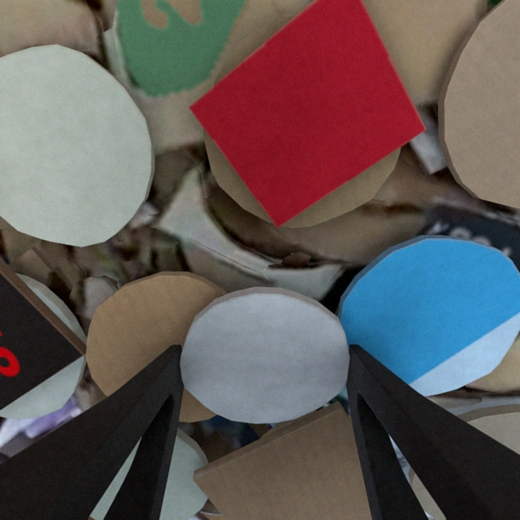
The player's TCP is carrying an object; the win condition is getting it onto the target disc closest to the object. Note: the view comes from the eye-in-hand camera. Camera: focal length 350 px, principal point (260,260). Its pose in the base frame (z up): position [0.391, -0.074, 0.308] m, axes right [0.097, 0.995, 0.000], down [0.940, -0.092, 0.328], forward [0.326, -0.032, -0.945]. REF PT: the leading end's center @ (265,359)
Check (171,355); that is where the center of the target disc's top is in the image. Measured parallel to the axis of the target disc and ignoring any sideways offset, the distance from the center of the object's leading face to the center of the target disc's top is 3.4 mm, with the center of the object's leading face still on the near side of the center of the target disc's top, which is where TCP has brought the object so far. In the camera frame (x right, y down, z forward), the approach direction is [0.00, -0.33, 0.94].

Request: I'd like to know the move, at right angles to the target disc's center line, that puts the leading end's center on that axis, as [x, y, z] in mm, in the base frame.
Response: [-2.1, -31.6, 0.0]
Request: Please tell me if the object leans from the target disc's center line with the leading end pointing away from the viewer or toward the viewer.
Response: Toward
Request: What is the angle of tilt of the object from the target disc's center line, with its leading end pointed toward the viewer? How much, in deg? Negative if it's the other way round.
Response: +6.3
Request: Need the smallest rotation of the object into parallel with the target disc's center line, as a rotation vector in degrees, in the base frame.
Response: [0, -7, 0]
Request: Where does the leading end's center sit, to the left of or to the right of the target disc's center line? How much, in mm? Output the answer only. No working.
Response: 30.8 mm right
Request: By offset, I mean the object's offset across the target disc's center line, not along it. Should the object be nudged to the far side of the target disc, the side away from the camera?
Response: Yes
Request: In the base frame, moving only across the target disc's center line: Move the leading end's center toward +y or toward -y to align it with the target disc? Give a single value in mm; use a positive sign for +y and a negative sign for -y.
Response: -31.6
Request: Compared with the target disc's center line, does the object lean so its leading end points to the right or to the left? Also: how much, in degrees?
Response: 2.3 deg left
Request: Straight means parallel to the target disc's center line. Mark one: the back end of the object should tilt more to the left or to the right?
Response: left
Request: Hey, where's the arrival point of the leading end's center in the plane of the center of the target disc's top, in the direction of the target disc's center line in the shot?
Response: (265,353)
